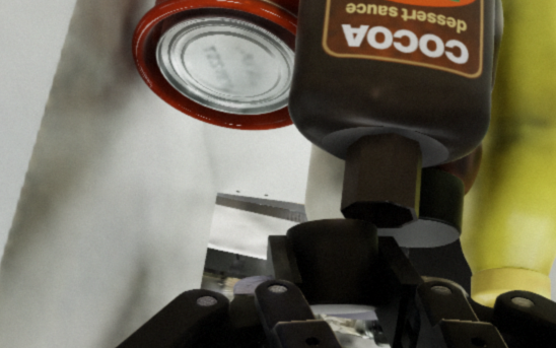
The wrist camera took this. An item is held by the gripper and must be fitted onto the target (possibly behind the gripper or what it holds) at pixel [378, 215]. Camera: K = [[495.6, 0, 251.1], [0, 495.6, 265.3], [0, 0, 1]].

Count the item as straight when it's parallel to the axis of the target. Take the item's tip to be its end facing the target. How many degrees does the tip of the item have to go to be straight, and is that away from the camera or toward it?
4.6°, away from the camera

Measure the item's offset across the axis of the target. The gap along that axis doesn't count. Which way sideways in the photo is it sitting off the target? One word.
left

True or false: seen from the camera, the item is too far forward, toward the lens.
False

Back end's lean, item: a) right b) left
a

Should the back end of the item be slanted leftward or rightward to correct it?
It should be slanted leftward.

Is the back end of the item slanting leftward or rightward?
It slants rightward.
